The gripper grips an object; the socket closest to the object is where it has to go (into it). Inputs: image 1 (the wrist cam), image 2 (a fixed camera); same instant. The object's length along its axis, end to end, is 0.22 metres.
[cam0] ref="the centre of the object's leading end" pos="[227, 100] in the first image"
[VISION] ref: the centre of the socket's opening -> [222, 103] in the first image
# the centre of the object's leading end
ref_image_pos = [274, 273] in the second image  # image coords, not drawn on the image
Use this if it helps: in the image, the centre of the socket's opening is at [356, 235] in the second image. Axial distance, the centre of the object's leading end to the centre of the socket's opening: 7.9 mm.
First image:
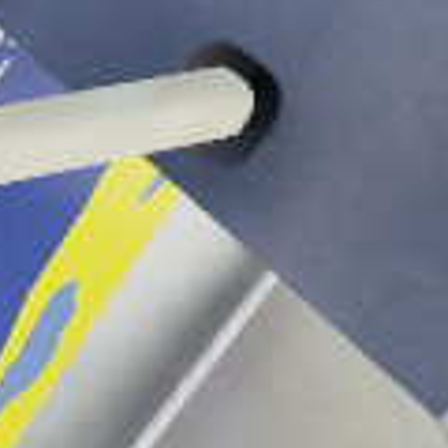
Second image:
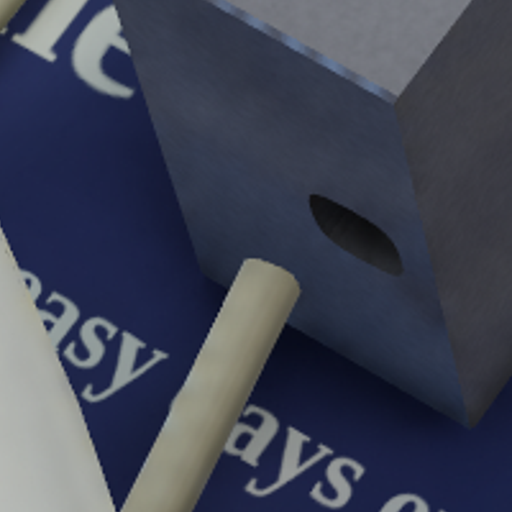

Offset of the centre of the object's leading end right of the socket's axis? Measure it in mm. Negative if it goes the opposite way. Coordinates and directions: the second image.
-3.8

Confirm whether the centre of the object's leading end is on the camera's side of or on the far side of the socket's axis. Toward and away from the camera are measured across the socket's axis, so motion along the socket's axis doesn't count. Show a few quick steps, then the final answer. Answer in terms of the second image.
The second image: leading end at [274, 273], socket at [356, 235]
The first image: leading end at [227, 100], socket at [222, 103]
Let g be the gap along the axis, d the offset away from the second image's camera, and s the offset to the right in the second image
s ≈ -3.8 mm
In the second image it looks 7.0 mm out along the axis: 0.95 g + 0.32 d = 7.0
In the first image it looks -0.2 mm across the axis (down is positive): -0.91 d + 0.42 s = -0.2
Solving: g = 7.9 mm, d = -1.5 mm
Final answer: Camera's side

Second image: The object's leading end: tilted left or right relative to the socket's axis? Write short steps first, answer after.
Leading end at [274, 273]
10 mm back along its center line: [226, 370]
If it were straight, that would be at [209, 359]
The difference has a component of 20.4 px right
At about 11.31 px/mm, that's 20.4 / 11.31 = 1.8 mm
Its rear end leans asin(1.8 / 10) = 10° that way, so its leading end points left
Final answer: Left
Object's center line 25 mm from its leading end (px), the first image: [47, 135]
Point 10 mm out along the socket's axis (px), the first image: [173, 108]
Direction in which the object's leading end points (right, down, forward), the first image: [0.67, -0.14, 0.73]
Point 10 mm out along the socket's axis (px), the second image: [292, 320]
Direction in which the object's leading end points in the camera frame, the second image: [0.41, -0.83, 0.37]
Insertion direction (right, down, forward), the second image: [0.56, -0.73, 0.39]
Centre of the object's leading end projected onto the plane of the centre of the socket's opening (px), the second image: [325, 205]
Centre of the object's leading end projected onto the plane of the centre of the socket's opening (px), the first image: [264, 97]
